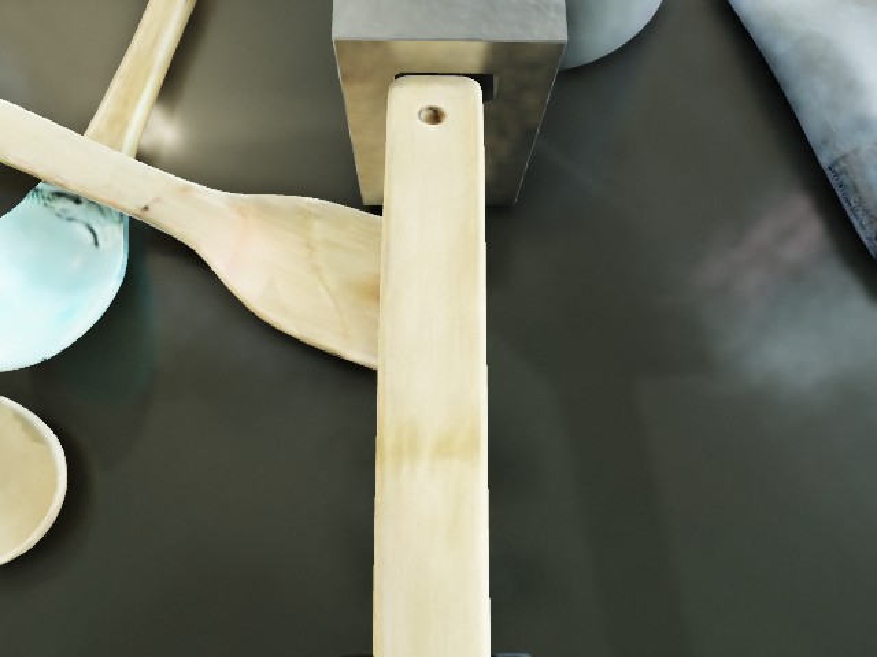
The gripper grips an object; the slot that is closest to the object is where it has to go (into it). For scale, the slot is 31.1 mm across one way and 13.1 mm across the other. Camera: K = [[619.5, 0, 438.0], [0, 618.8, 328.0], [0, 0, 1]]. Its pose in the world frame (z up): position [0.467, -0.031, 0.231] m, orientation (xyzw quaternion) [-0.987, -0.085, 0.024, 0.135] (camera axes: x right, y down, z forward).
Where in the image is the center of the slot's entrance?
(444, 87)
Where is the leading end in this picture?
(435, 82)
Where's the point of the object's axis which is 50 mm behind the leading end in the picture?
(434, 227)
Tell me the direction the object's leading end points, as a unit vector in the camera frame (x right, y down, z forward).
[0.00, -0.89, 0.45]
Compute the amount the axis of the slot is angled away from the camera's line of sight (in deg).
53 degrees
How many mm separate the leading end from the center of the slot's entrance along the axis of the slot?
2.2 mm
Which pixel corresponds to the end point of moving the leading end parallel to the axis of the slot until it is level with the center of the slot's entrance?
(435, 76)
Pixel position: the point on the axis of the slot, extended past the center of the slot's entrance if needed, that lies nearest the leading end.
(445, 94)
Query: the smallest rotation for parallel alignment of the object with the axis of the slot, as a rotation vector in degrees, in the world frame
[11, 2, 0]
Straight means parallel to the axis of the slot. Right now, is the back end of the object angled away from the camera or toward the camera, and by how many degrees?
Toward the camera, 11 degrees
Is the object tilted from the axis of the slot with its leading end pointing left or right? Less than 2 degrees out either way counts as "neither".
neither
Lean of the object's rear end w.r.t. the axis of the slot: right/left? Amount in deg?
left, 1 degree
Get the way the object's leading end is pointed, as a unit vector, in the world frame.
[-0.17, 0.97, -0.19]
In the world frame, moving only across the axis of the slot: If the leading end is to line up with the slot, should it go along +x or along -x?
+x
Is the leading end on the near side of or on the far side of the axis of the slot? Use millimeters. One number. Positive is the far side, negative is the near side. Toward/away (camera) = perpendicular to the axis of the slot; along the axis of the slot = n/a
-5.1
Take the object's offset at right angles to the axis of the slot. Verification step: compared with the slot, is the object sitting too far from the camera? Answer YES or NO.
NO
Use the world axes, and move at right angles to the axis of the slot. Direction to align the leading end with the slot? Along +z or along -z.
-z
